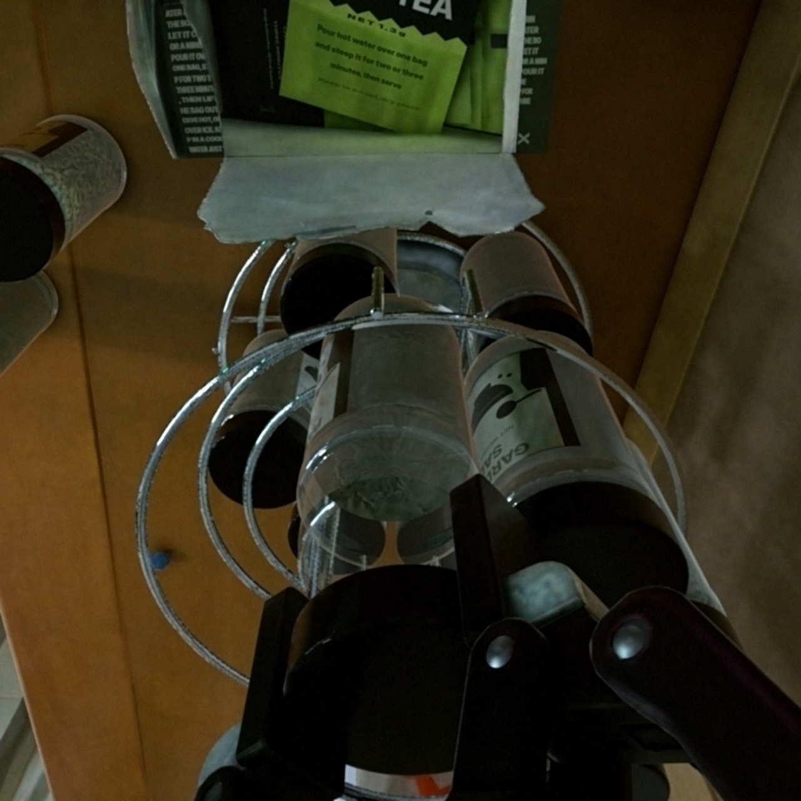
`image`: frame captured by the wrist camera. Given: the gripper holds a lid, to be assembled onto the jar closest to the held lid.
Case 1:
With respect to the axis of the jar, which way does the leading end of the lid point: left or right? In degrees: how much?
Right, 1 degree

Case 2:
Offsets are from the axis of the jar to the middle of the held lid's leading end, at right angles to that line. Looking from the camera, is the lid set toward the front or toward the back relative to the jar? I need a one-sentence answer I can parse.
It is set toward the back.

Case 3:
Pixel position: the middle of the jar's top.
(390, 505)

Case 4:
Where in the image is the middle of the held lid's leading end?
(409, 647)

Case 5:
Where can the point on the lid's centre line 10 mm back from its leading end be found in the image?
(409, 694)

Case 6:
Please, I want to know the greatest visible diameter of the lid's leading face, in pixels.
235 px

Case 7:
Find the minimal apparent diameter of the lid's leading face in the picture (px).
155 px

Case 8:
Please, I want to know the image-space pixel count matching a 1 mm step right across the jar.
4.3

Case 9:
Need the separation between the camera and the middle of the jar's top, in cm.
17.0 cm

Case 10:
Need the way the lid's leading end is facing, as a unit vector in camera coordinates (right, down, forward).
[0.01, -0.54, 0.84]

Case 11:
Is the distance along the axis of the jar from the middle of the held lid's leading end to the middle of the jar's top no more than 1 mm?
No

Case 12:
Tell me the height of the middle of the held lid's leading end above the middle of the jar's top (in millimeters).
38.2 mm

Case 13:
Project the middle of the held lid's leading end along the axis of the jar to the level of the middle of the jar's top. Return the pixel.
(406, 513)

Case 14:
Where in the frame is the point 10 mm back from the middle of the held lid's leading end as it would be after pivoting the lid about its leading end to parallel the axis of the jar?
(410, 693)

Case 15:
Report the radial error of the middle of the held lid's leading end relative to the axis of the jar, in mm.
4.4 mm
